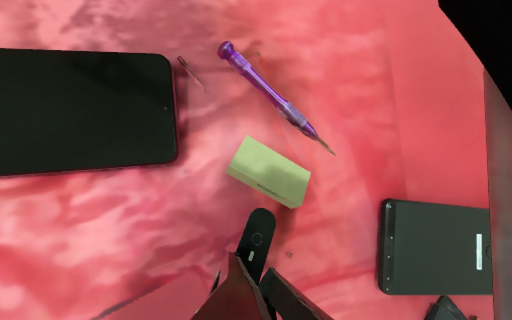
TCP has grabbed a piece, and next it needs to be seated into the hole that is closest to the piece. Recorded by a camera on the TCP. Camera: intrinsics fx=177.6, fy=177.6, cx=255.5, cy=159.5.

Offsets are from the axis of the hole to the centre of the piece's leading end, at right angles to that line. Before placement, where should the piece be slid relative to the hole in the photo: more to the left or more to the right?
It should be slid more to the left.

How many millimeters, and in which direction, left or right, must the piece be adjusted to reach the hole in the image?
1.6 mm, left

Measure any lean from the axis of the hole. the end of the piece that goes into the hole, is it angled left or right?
left

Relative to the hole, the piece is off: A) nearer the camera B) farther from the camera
B
